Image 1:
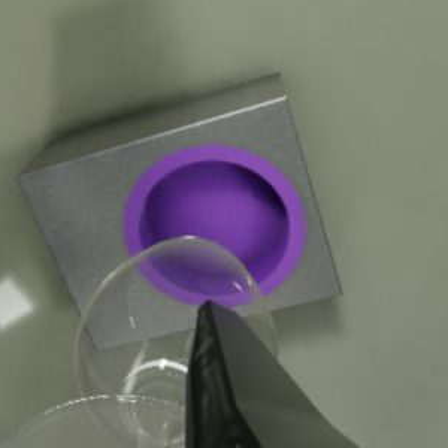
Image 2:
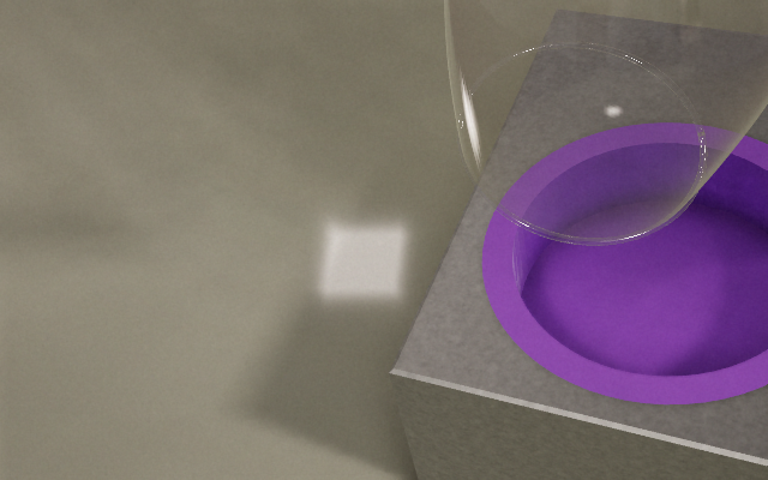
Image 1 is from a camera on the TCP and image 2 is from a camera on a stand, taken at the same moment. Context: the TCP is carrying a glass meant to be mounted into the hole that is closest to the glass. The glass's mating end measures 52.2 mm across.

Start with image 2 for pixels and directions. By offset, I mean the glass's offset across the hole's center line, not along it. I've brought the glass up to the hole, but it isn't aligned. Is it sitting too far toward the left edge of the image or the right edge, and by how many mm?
The left edge, 14.5 mm

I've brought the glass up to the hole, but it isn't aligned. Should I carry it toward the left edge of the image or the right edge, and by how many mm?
The right edge, 14.5 mm

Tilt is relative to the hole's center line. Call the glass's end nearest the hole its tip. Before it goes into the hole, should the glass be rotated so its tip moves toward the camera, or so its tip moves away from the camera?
It should be rotated so its tip moves toward the camera.

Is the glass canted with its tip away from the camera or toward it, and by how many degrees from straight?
Tip away from the camera, 8°

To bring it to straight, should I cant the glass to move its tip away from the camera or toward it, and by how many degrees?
Tip toward the camera, 8°

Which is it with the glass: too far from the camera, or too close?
Too far from the camera, 19.8 mm.

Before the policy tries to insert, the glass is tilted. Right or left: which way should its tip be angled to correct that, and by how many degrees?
Right, 12 degrees

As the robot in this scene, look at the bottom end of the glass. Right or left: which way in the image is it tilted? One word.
left

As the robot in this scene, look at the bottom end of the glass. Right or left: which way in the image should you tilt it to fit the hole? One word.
right
